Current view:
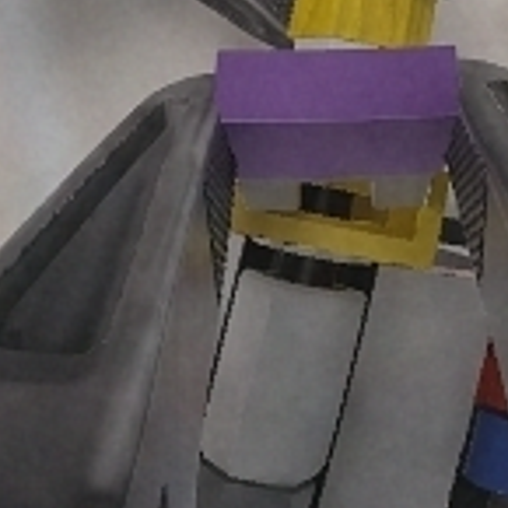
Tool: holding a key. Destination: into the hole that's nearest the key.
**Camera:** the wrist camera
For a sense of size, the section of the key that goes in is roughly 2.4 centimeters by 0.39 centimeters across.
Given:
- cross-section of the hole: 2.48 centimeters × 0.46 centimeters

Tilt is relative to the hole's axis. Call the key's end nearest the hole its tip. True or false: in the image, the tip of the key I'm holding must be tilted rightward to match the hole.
False
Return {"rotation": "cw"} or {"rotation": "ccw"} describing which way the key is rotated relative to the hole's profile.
{"rotation": "ccw"}
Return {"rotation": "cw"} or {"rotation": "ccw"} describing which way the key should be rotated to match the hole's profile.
{"rotation": "cw"}
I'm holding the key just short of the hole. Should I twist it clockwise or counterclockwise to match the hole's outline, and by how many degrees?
Clockwise, 12 degrees.
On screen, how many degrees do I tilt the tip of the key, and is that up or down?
18°, up
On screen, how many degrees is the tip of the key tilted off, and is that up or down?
18°, down
